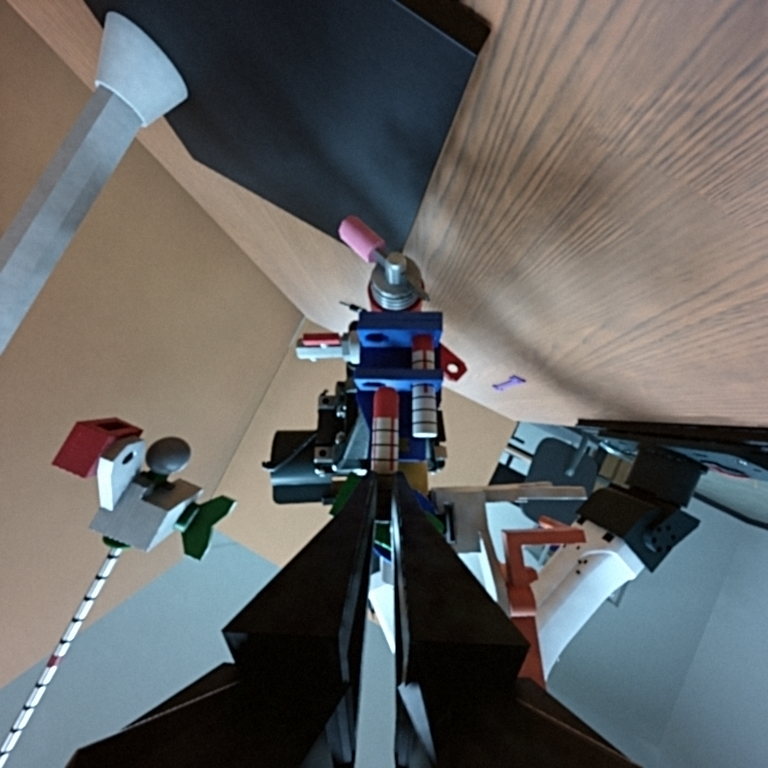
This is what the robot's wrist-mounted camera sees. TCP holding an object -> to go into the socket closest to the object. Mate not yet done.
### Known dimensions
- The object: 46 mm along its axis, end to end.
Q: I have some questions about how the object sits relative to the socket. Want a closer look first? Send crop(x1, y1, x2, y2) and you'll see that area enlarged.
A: crop(320, 330, 480, 490)
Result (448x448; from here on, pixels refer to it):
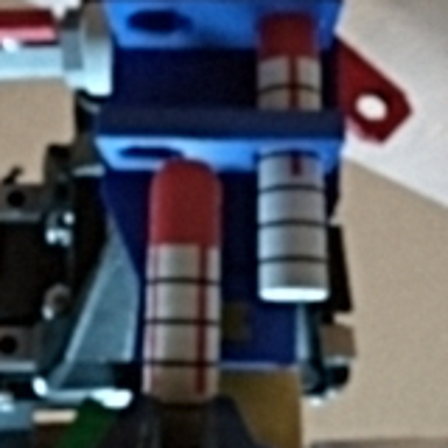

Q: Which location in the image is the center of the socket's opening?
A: (153, 153)

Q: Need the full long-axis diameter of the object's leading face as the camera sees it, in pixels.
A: 57 px

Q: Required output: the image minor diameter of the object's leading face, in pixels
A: 14 px

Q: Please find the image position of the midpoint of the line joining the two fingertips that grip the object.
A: (181, 429)

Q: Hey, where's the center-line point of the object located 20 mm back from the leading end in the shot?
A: (182, 312)

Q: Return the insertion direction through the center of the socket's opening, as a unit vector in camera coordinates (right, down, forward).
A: [0.02, -0.97, 0.25]

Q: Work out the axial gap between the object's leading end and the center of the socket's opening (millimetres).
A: 3.6 mm

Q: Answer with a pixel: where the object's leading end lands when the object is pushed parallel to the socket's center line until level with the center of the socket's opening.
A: (187, 137)

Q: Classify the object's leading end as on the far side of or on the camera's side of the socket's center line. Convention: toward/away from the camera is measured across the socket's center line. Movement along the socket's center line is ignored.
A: Camera's side
